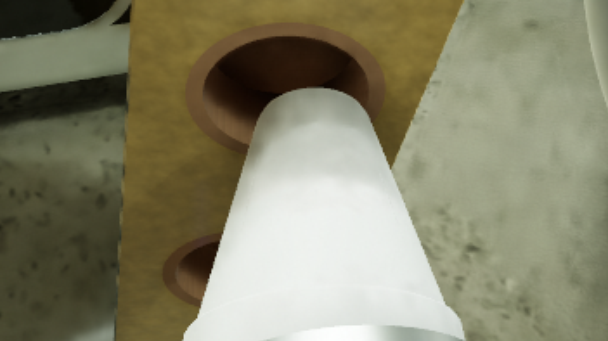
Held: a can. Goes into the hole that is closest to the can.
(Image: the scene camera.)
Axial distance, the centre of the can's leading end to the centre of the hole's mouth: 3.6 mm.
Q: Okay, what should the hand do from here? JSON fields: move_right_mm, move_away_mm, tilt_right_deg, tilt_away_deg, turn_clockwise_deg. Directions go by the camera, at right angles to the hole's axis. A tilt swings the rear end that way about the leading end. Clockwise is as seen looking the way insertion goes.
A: {"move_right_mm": -3.9, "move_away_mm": -0.8, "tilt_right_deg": 2, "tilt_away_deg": -3, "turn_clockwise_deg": 0}
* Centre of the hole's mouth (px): (287, 96)
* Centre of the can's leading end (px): (312, 113)
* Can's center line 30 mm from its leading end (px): (323, 282)
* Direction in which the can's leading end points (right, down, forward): [-0.07, -0.73, 0.68]
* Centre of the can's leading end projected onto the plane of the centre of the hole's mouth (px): (310, 97)
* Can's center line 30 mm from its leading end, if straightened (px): (329, 275)
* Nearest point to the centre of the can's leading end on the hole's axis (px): (288, 112)
